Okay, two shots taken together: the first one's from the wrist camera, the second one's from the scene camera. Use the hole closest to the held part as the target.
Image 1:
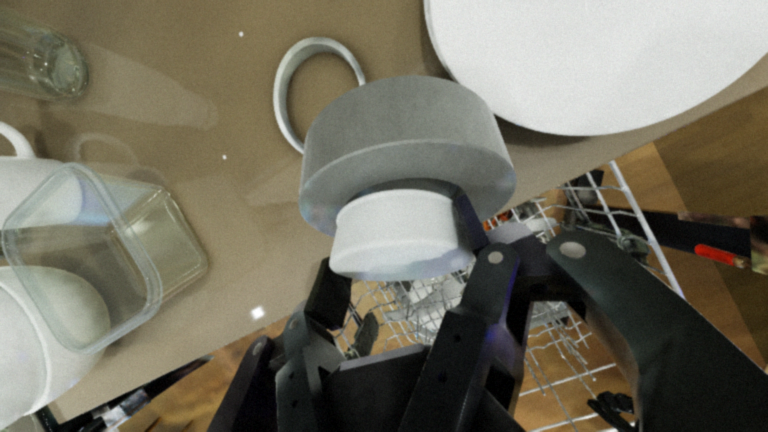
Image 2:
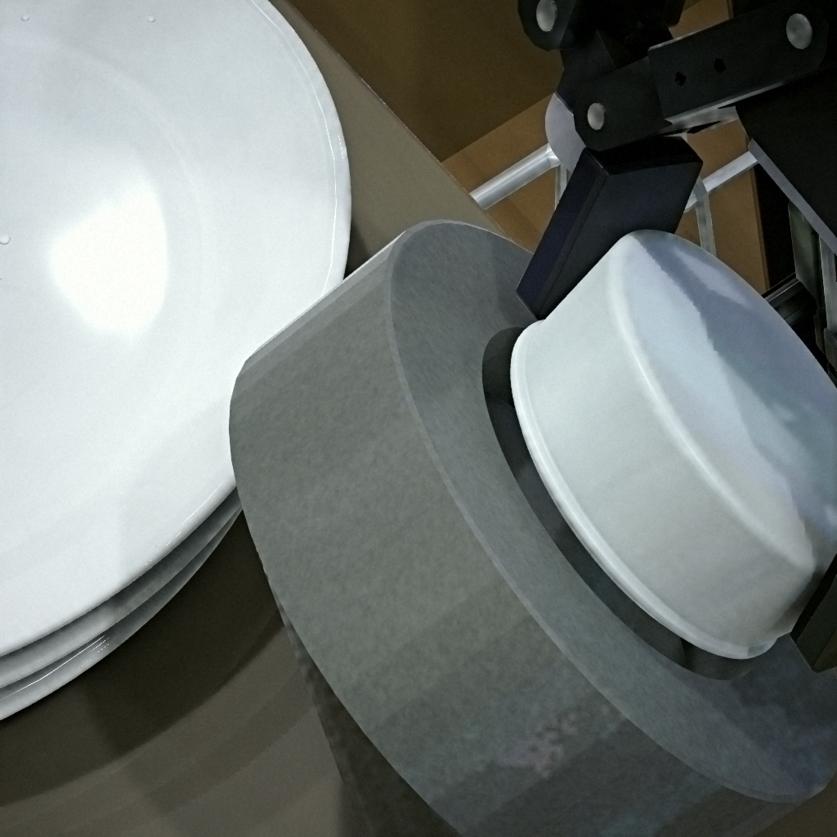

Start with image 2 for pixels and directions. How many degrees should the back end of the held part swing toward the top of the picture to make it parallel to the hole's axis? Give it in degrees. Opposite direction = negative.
0
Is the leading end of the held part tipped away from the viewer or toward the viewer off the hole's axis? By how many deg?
Away, 2°
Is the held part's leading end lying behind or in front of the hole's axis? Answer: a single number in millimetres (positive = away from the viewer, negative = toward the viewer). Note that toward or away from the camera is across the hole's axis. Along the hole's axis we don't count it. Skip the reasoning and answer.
-6.2
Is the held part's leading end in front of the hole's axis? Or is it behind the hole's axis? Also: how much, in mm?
In front, 6.2 mm
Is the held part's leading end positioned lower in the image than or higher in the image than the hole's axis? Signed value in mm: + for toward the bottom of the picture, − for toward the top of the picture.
0.6
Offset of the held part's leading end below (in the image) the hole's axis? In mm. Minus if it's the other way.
0.6
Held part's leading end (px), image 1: (397, 218)
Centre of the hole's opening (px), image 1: (405, 213)
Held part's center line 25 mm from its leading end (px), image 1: (400, 261)
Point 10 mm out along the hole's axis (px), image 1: (406, 228)
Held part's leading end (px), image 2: (637, 495)
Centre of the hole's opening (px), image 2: (624, 500)
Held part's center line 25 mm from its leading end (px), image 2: (748, 414)
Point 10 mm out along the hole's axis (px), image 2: (667, 468)
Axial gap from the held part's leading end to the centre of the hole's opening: 5.0 mm
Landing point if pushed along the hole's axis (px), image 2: (615, 511)
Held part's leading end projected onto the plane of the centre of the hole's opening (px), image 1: (396, 211)
